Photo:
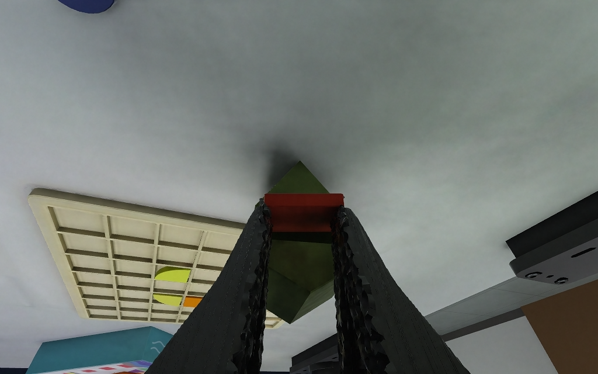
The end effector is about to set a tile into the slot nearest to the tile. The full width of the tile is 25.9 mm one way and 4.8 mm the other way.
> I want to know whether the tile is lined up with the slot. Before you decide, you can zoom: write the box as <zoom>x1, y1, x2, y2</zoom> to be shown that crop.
<zoom>210, 130, 370, 290</zoom>
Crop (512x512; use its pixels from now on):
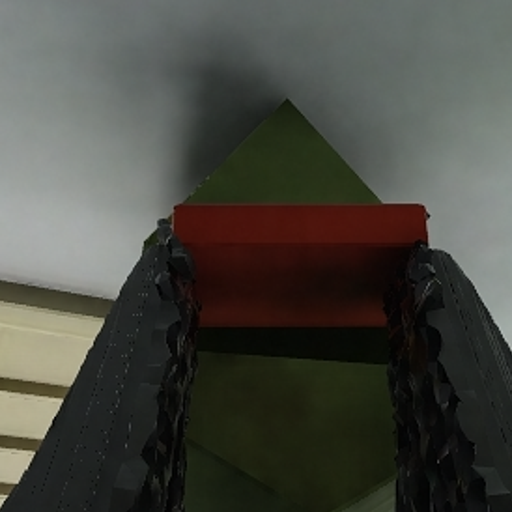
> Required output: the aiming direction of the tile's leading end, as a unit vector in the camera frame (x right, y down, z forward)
[-0.04, 0.46, 0.89]
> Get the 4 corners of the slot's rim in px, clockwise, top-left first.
(195, 293), (406, 311), (416, 367), (194, 351)
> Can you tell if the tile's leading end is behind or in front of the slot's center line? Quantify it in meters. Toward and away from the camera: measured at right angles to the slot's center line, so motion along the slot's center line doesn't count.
in front, 0.003 m
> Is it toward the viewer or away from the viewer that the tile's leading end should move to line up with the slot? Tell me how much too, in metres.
away, 0.003 m
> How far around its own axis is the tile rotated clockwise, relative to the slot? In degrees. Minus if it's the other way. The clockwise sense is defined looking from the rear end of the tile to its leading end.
0
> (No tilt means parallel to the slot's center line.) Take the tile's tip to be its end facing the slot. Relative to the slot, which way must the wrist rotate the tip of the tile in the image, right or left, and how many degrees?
Left, 4 degrees
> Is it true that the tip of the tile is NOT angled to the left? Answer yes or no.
yes
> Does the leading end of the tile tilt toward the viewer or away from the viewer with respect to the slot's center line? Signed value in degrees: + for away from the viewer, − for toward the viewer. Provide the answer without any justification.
18
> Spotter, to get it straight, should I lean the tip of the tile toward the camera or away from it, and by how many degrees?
Toward the camera, 18°
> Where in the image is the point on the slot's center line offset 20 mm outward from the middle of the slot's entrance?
(346, 238)
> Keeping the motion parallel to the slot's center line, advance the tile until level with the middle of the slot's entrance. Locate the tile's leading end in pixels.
(278, 336)
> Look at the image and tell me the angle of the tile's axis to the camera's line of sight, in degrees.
19°
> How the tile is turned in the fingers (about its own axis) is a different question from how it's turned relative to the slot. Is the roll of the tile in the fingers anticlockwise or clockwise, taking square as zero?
anticlockwise
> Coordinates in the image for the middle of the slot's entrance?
(305, 330)
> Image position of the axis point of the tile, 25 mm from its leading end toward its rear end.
(300, 227)
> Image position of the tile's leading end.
(289, 309)
